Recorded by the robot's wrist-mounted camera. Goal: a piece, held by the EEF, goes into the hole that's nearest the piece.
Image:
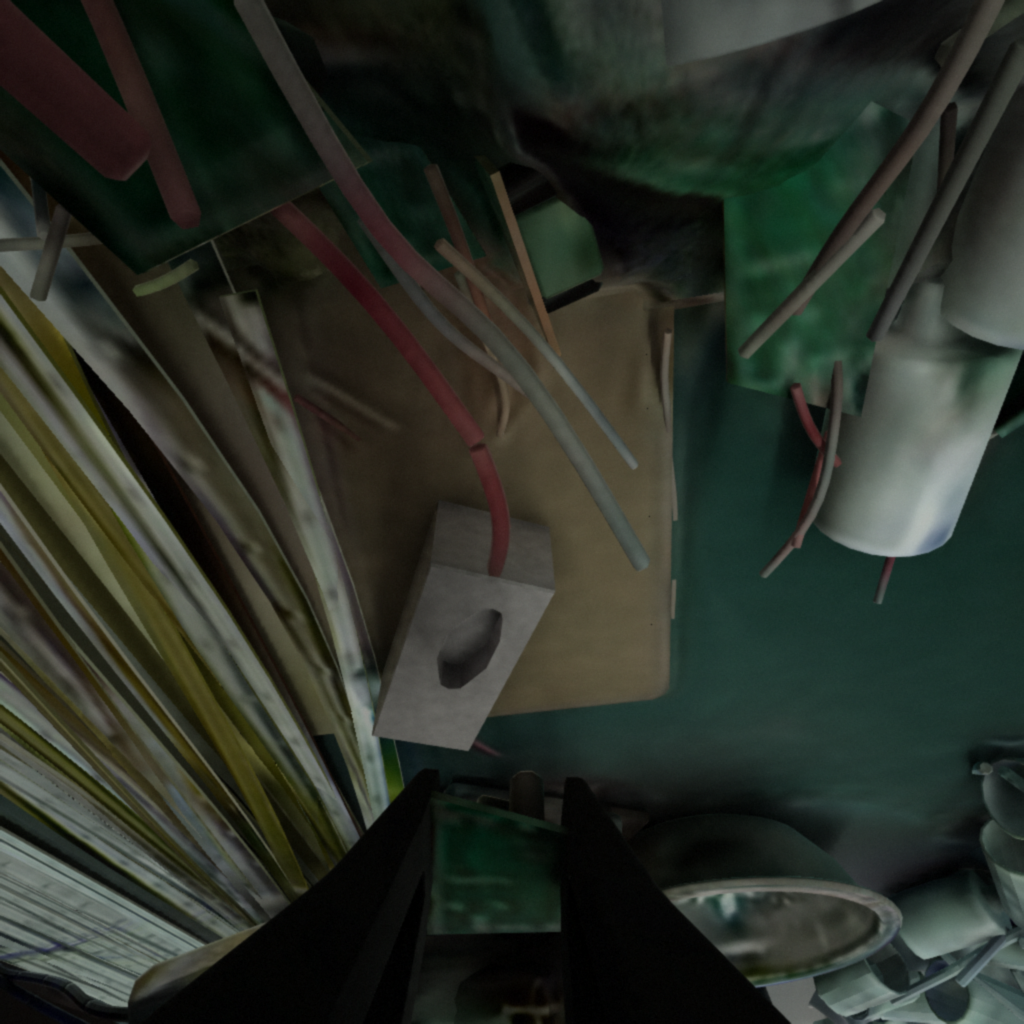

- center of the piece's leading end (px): [498, 816]
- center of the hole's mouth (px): [467, 651]
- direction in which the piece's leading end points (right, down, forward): [-0.03, -0.51, 0.86]
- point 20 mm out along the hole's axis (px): [463, 730]
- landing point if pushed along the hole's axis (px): [499, 644]
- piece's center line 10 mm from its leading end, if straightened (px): [498, 878]
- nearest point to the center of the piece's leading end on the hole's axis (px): [458, 822]
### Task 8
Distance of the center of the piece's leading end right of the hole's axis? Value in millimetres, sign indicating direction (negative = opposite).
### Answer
7
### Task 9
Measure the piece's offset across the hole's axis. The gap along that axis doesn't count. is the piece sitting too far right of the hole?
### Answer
yes
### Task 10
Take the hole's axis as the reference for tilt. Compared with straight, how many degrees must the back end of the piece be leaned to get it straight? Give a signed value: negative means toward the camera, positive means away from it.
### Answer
+8°
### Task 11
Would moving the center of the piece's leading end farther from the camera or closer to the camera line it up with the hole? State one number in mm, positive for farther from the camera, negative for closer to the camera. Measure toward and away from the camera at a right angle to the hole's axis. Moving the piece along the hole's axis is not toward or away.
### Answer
3
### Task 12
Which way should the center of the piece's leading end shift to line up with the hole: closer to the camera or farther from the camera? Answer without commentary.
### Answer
farther
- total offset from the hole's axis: 8 mm
